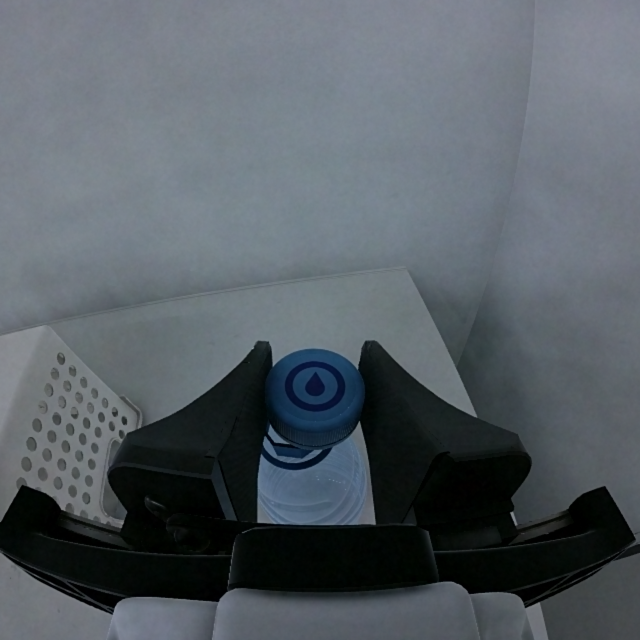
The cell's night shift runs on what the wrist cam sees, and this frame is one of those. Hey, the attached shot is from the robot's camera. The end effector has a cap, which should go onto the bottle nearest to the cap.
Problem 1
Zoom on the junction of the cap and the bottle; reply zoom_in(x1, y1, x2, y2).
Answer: zoom_in(240, 300, 440, 500)
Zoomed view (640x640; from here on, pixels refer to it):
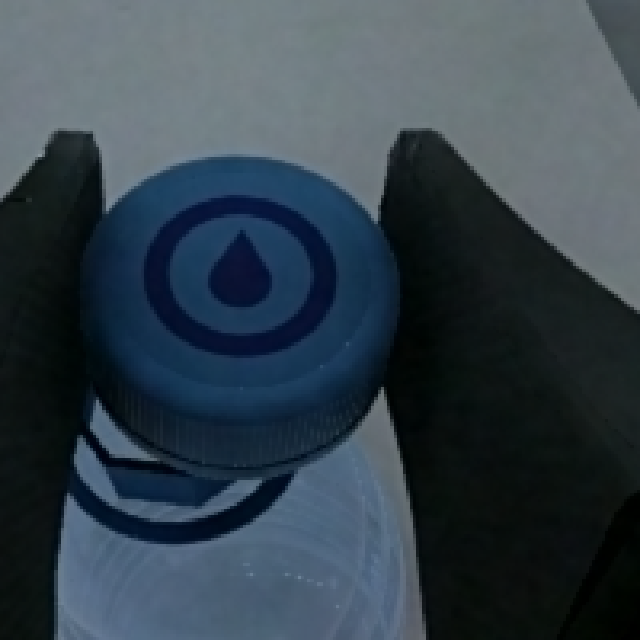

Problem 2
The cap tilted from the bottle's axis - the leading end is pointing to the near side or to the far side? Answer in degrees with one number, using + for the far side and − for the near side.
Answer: 2

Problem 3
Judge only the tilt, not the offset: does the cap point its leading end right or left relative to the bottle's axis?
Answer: Left

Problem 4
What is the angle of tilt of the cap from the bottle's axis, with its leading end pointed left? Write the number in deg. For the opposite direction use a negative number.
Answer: 6

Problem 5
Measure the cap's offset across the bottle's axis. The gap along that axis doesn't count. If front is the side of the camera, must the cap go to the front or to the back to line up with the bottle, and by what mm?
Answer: To the back, 5 mm.

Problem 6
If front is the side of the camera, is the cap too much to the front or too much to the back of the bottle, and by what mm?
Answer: Too much to the front, 5 mm.
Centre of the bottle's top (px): (163, 378)
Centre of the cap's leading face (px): (236, 342)
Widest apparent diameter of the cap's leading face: 301 px
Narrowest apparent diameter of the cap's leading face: 258 px
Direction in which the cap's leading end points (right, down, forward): [-0.04, 0.70, 0.71]
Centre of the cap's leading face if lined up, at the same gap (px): (146, 319)
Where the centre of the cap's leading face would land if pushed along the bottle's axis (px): (245, 400)
